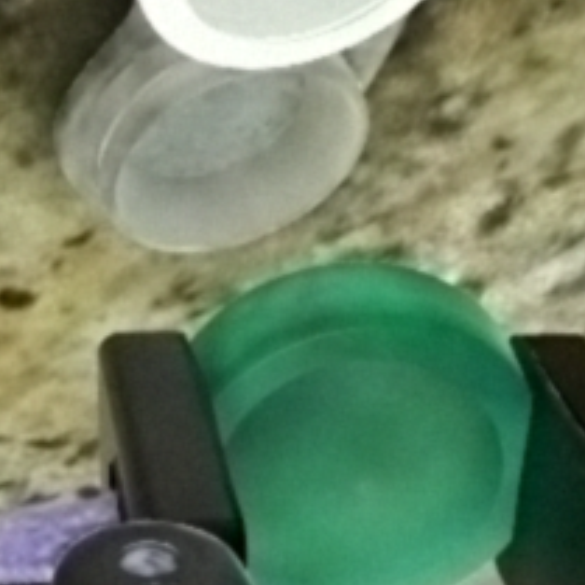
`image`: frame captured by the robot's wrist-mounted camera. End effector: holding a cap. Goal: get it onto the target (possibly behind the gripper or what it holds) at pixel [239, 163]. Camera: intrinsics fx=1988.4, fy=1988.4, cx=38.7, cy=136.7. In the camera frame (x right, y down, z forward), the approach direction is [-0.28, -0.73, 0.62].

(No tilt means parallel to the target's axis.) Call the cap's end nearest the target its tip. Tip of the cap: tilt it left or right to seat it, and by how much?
Left by 5°

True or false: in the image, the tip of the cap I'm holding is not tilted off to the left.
True

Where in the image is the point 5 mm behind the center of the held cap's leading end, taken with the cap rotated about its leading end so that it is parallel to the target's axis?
(362, 461)

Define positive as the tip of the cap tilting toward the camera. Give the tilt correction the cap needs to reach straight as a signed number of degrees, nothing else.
25

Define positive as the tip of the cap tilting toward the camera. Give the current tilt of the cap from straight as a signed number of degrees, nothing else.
-25

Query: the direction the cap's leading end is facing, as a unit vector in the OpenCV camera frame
[-0.04, -0.47, 0.88]

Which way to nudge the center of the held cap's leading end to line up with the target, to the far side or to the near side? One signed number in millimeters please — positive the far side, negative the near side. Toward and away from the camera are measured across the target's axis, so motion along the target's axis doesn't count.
1.4

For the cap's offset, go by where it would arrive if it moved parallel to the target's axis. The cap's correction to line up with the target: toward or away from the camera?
Away

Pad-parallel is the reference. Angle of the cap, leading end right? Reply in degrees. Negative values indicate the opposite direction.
0

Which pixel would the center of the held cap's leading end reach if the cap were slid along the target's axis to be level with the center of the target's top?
(224, 161)

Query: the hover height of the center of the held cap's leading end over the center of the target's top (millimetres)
29.1 mm

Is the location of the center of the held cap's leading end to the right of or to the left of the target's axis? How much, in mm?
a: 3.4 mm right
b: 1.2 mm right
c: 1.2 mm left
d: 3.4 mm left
c

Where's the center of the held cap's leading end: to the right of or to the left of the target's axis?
Left

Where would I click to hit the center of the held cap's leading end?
(340, 412)
